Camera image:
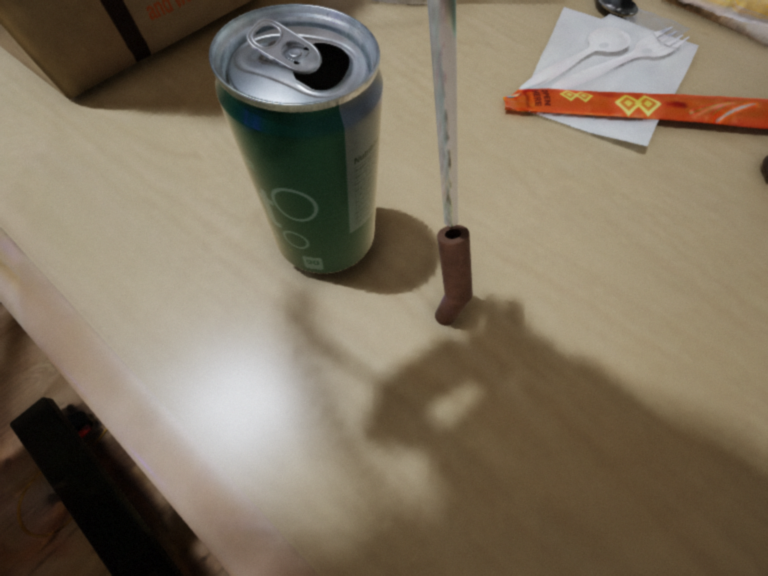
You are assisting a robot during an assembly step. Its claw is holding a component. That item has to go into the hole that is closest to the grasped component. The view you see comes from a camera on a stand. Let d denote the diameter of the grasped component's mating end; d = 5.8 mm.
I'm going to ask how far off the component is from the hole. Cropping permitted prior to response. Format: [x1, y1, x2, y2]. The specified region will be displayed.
[370, 140, 490, 260]
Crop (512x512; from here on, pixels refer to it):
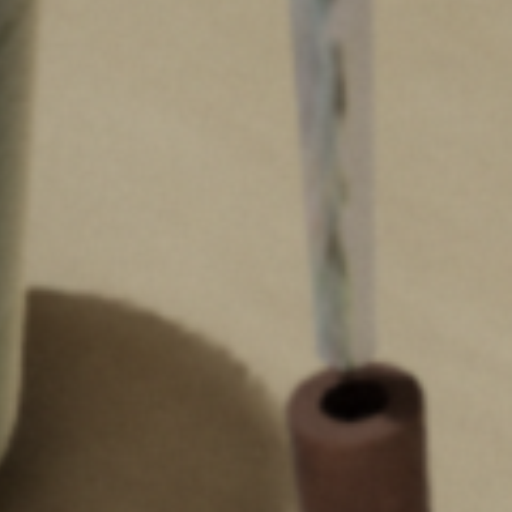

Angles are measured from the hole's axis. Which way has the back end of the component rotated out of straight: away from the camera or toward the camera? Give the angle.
Toward the camera, 19°

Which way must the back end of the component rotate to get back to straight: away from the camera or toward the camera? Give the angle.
Away from the camera, 19°
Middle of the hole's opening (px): (354, 400)
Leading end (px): (346, 343)
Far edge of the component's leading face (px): (344, 318)
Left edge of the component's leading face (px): (314, 347)
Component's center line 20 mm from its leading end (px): (340, 193)
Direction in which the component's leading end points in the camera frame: [0.20, 0.44, 0.88]
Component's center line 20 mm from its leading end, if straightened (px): (327, 142)
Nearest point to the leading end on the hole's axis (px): (349, 344)
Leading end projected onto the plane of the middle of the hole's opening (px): (351, 400)
